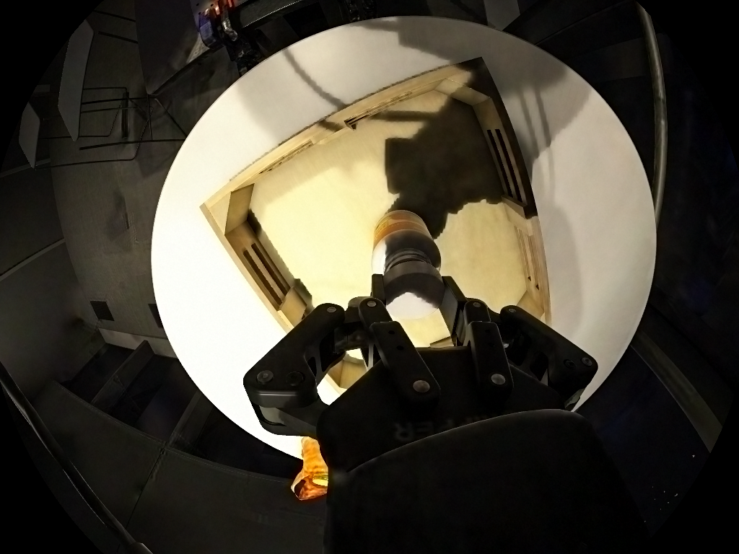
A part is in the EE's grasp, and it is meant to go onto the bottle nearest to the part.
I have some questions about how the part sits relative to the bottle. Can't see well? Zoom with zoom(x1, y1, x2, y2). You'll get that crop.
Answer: zoom(350, 210, 460, 320)
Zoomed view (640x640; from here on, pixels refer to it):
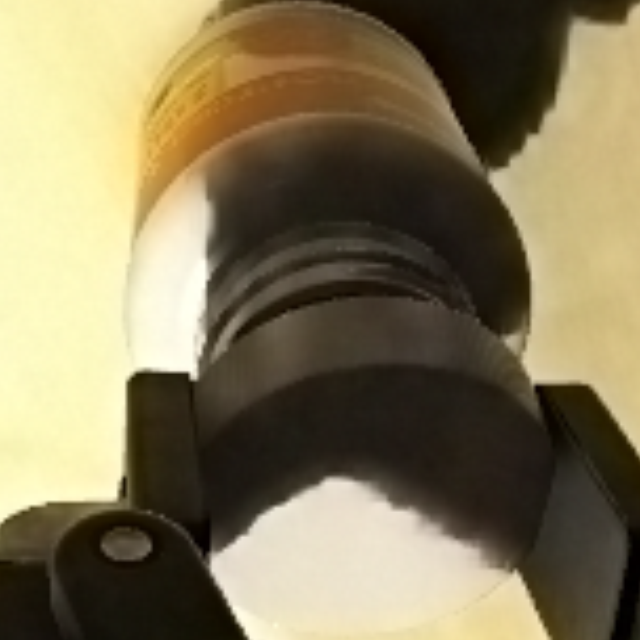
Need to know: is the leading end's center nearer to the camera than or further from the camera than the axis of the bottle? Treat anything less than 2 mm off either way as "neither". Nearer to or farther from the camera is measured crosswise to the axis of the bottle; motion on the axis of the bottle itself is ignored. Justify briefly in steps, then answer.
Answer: Leading end at (358,443), bottle at (348,410)
Gap along the axis ≈ 17.3 mm
Pushed straight on, it lands at (344,372)
Its miss has a component of 38.1 px nearer to the camera
Scale that way ≈ 7.22 px/mm
Offset = 38.1 / 7.22 = 5.3 mm
Final answer: nearer
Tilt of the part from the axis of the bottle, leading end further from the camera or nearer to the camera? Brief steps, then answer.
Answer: Leading end at (358,443)
10 mm back along its center line: (369,505)
If it were straight, that would be at (367,491)
The difference has a component of 15.7 px further from the camera
At about 7.95 px/mm, that's 15.7 / 7.95 = 2.0 mm
Its back end leans asin(2.0 / 10) = 12° that way, so its leading end points nearer to the camera
Final answer: nearer
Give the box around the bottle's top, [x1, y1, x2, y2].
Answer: [206, 279, 488, 529]
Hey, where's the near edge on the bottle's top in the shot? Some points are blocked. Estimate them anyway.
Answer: (322,281)
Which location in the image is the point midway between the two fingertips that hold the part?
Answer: (355,450)
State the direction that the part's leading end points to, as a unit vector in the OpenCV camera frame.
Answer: [0.00, -0.63, 0.78]
